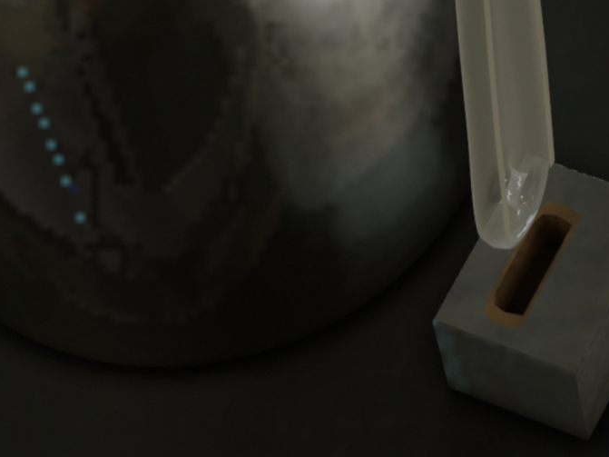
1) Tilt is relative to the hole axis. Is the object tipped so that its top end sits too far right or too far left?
right
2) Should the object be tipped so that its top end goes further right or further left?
left
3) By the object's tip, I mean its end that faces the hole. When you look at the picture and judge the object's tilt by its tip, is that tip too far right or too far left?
The tip is too far left.
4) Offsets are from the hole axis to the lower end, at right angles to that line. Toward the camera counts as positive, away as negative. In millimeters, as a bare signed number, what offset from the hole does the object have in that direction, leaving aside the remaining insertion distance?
13.3
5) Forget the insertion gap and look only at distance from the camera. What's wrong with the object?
Too close to the camera.
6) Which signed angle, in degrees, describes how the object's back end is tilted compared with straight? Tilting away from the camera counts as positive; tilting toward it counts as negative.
+4°
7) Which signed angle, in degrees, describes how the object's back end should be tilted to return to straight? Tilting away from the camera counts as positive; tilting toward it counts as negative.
-4°
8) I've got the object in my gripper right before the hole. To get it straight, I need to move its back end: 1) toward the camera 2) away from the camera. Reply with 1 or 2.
1
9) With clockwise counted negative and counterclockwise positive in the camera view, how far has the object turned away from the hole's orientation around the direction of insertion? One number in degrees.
+2°
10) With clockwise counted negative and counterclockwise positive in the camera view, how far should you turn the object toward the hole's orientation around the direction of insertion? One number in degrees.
-2°
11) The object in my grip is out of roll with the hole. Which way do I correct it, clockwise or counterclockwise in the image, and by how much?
Clockwise, by 2°.
